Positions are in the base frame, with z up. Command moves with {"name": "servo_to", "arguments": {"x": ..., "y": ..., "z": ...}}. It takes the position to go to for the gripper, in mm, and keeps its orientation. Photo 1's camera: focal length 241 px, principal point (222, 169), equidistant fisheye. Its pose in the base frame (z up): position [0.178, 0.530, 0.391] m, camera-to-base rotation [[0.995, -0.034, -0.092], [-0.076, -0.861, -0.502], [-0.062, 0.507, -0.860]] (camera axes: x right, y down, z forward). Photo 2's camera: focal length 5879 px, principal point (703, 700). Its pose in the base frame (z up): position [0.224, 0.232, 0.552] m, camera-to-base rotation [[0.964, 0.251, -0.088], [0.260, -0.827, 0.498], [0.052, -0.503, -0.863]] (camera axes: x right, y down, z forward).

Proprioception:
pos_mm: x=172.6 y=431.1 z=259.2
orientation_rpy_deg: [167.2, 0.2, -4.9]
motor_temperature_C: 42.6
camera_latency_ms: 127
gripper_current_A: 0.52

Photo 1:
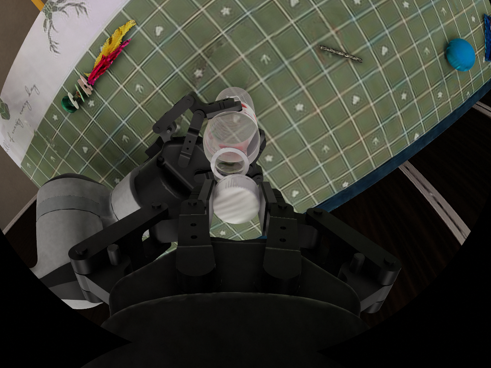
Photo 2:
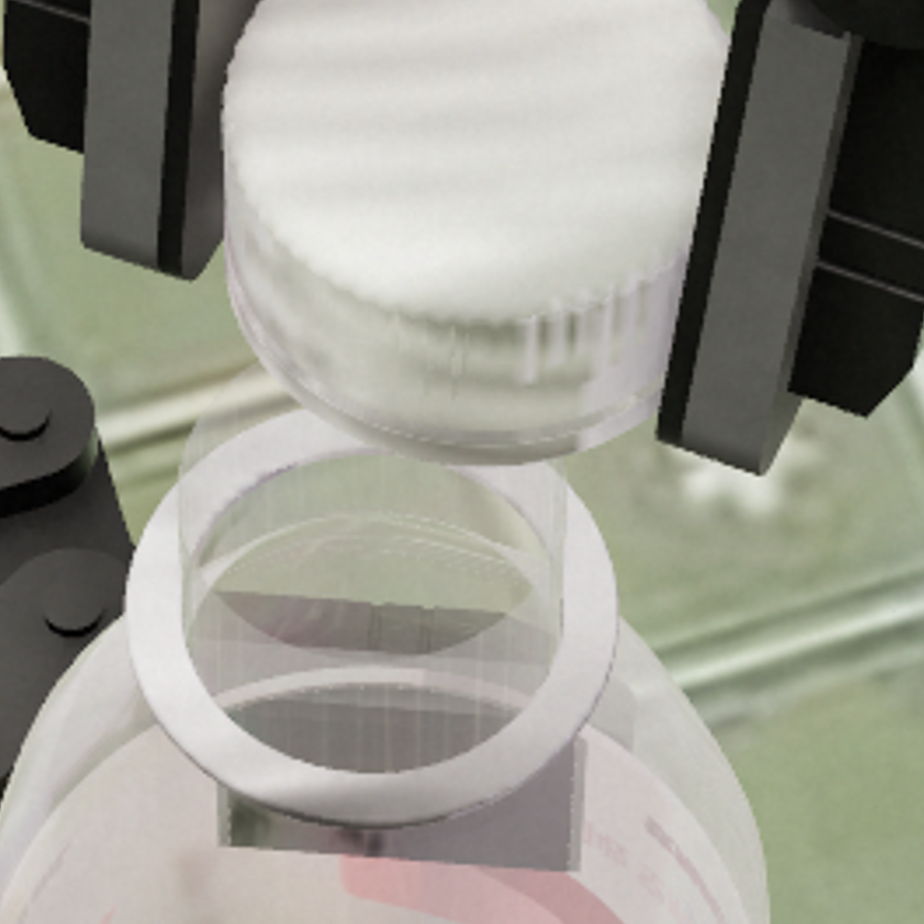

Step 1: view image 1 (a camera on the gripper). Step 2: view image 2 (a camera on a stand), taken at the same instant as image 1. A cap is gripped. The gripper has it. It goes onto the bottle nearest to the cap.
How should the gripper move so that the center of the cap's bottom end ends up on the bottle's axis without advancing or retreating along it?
{"name": "servo_to", "arguments": {"x": 166.2, "y": 429.8, "z": 259.2}}
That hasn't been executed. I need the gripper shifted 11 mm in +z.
{"name": "servo_to", "arguments": {"x": 172.6, "y": 431.1, "z": 270.2}}
